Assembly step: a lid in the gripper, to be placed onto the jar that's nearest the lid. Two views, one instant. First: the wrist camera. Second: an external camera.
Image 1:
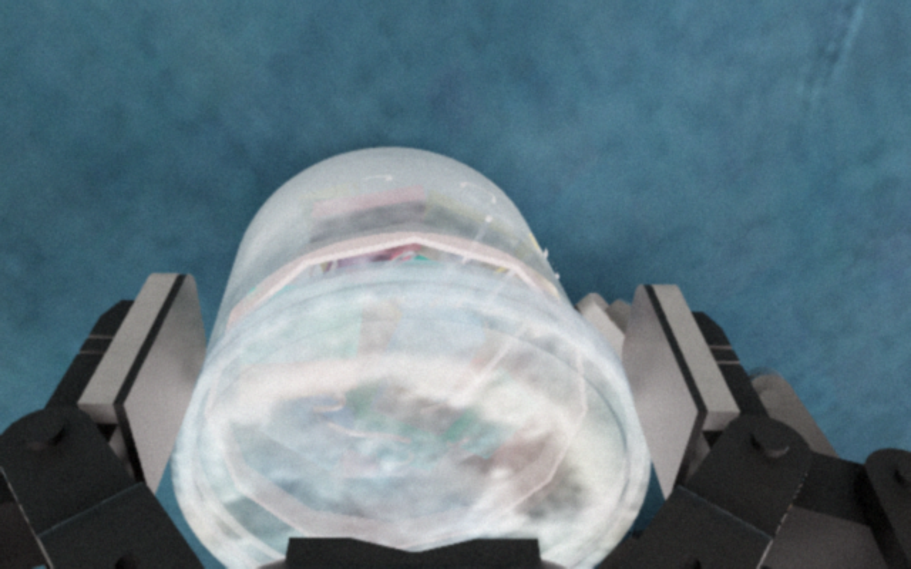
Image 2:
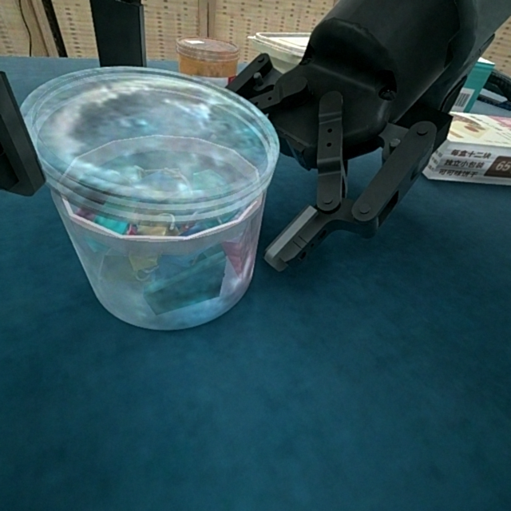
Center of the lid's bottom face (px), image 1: [414, 448]
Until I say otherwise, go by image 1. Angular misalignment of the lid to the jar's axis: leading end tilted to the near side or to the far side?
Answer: Near side
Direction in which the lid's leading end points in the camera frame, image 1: [-0.03, -0.56, 0.83]
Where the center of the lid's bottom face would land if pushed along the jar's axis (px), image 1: [410, 410]
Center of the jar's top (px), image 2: [168, 176]
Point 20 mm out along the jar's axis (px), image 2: [163, 135]
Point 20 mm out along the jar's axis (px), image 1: [408, 468]
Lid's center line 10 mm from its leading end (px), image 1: [414, 483]
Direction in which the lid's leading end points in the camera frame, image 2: [-0.22, 0.61, 0.76]
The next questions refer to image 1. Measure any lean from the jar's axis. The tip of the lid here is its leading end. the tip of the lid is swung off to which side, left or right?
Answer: right
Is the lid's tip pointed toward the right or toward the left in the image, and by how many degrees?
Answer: Toward the right, 6°
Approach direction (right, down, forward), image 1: [-0.13, -0.46, 0.88]
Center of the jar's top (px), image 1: [402, 412]
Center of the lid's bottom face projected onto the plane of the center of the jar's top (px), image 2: [167, 174]
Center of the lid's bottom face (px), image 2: [165, 145]
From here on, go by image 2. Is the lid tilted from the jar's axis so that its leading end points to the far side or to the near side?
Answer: Far side
